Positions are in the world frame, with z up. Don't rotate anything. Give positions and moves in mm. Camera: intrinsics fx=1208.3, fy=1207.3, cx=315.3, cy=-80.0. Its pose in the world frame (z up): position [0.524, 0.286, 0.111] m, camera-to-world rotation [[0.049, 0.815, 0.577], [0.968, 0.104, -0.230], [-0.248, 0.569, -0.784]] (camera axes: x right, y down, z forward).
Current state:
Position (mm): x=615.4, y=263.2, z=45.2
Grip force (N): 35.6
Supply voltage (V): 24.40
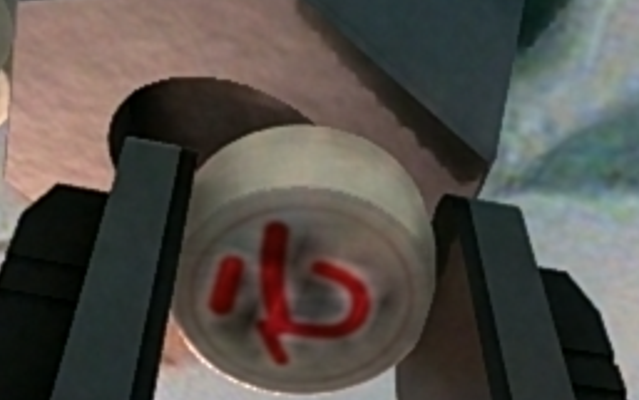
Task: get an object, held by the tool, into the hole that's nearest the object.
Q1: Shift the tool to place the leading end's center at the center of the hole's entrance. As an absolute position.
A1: x=615.0, y=253.9, z=40.2
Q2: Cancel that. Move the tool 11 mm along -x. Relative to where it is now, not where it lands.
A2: x=-11.0, y=0.0, z=0.0
